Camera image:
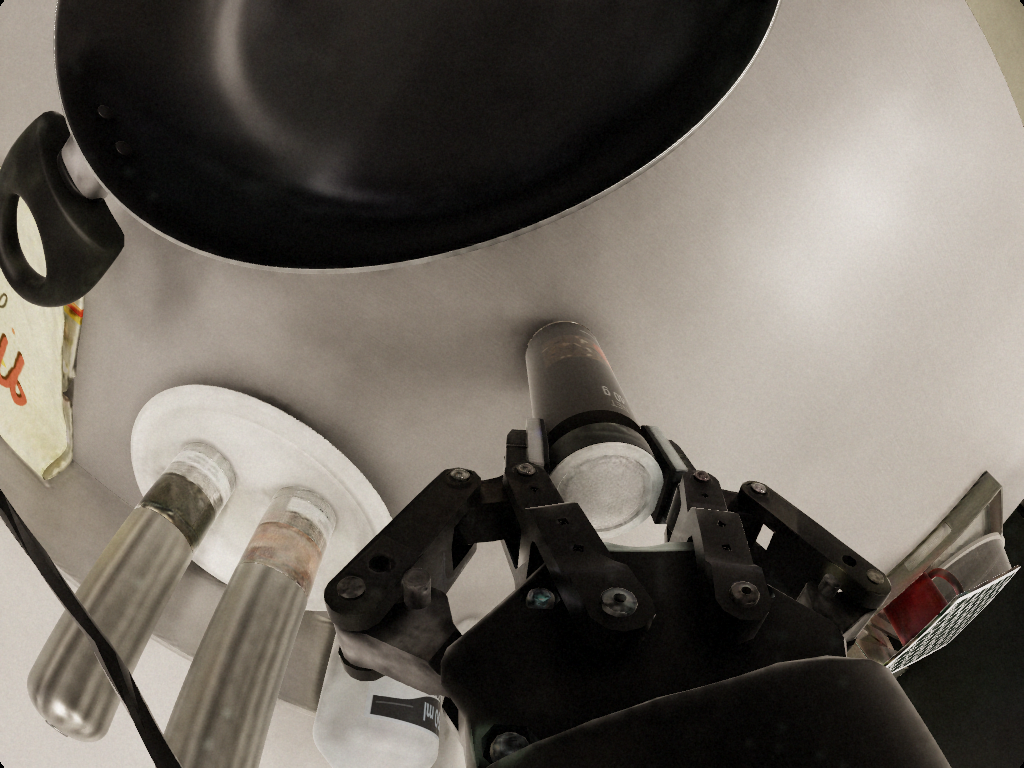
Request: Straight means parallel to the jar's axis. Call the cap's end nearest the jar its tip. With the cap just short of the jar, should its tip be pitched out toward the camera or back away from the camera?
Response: Out toward the camera

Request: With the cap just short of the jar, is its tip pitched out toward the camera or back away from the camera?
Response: Back away from the camera

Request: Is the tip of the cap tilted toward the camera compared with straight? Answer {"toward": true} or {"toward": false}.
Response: {"toward": false}
